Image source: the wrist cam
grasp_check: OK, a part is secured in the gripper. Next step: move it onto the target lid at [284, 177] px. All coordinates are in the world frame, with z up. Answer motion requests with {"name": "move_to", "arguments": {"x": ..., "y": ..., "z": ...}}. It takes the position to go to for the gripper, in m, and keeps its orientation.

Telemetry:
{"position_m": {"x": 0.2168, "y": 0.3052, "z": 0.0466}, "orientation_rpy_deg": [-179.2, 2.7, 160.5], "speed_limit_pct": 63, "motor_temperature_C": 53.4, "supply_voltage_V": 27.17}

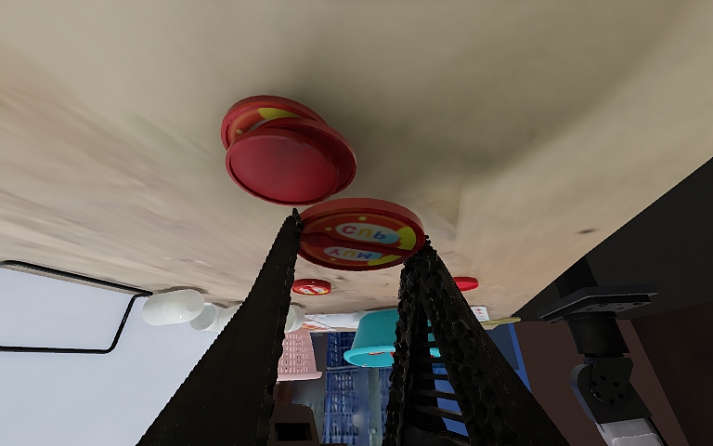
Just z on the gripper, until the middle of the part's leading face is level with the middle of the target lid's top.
{"name": "move_to", "arguments": {"x": 0.2168, "y": 0.3052, "z": 0.0141}}
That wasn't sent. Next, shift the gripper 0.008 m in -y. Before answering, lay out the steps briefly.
Now at {"x": 0.2168, "y": 0.3052, "z": 0.0466}
Move by {"x": 0.0000, "y": -0.0080, "z": 0.0000}
x: 0.2168 + 0.0000 = 0.2168
y: 0.3052 - 0.0080 = 0.2972
z: 0.0466 + 0.0000 = 0.0466
=> {"name": "move_to", "arguments": {"x": 0.2168, "y": 0.2972, "z": 0.0466}}
